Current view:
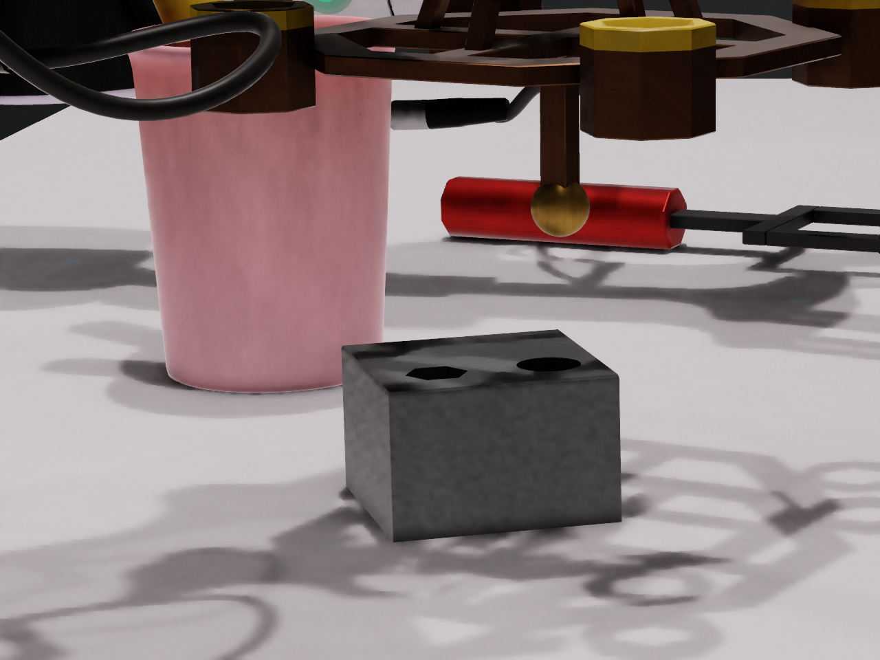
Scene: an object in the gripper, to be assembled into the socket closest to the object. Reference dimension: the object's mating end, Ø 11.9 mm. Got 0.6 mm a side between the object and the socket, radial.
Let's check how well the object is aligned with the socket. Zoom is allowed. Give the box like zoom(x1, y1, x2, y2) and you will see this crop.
zoom(350, 0, 850, 500)
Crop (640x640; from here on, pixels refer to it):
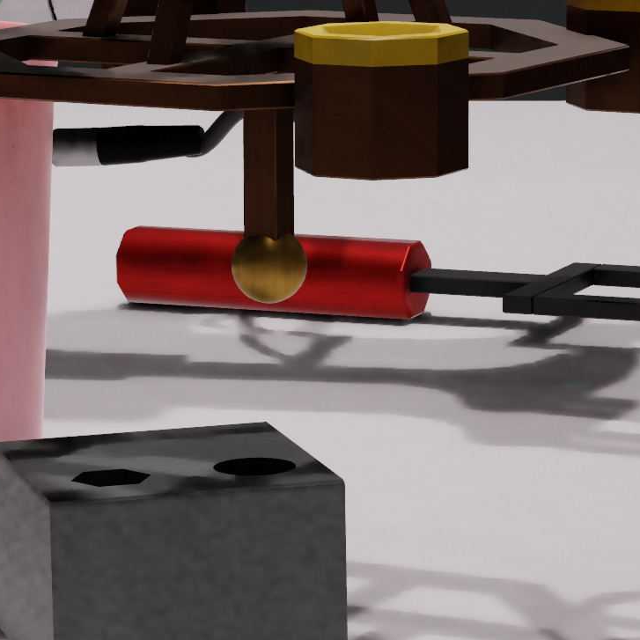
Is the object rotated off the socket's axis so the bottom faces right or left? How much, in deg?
Left, 1°
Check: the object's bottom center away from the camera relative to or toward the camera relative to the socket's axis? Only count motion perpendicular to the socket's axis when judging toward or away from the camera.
Toward
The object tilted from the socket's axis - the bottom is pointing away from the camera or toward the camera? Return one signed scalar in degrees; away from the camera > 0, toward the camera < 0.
-1
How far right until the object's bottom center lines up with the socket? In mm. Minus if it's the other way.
-2.9
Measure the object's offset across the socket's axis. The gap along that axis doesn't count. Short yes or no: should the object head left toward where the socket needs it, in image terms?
Yes
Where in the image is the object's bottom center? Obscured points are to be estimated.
[269, 302]
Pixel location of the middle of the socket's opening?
[254, 466]
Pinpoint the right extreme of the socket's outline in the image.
[295, 465]
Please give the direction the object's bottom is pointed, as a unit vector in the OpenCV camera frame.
[0.01, 0.98, 0.19]
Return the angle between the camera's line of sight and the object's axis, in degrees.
81°
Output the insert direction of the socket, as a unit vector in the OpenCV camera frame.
[0.03, 0.98, 0.21]
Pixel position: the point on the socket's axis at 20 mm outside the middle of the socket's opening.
[251, 343]
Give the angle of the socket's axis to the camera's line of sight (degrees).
77°
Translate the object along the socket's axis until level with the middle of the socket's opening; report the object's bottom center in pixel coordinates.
[273, 468]
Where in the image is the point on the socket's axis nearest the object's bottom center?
[250, 301]
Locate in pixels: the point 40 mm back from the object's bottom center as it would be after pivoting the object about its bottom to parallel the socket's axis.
[264, 50]
